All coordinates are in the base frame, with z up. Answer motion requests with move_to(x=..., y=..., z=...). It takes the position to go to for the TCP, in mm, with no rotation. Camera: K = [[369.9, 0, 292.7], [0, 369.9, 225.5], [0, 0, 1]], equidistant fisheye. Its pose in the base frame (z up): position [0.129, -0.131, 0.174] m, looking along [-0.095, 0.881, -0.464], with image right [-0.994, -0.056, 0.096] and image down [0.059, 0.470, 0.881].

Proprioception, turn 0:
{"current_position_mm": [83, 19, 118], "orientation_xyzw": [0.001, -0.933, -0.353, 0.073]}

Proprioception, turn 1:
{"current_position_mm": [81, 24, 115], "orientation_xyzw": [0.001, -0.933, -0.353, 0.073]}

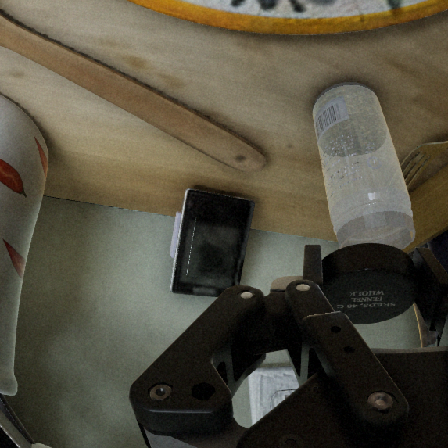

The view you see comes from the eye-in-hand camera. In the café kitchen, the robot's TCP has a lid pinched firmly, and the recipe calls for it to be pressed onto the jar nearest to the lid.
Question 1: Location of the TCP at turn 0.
[83, 19, 118]
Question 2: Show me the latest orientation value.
[0.001, -0.933, -0.353, 0.073]
